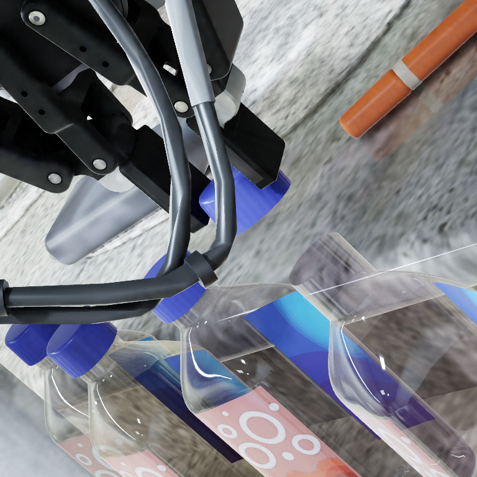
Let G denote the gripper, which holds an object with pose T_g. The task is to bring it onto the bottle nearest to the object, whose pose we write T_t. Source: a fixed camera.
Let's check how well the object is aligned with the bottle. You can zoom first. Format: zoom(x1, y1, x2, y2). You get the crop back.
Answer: zoom(190, 140, 390, 340)
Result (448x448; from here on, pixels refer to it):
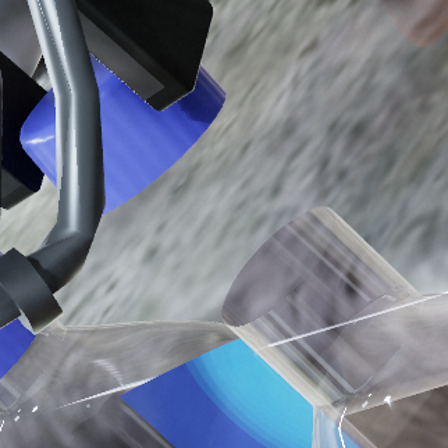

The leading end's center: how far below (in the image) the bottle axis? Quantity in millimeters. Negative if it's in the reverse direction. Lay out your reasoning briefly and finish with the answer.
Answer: Leading end at [153, 153], bottle at [278, 266]
Gap along the axis ≈ 29.1 mm
Pushed straight on, it lands at [276, 269]
Its miss has a component of 4.3 px down in the image
Scale that way ≈ 6.11 px/mm
Offset = 4.3 / 6.11 = 0.7 mm
Final answer: 0.7

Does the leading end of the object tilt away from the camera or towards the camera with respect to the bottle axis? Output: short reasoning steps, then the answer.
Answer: If it were straight, the object would be seen about 72° from end-on
It's seen about 77° from end-on
Its tail end leans 77 - 72 = 5° away from the camera, so its leading end points towards the camera
Final answer: towards
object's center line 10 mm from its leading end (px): [112, 108]
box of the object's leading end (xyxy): [80, 88, 226, 219]
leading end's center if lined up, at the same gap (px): [156, 150]
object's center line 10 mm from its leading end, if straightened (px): [110, 112]
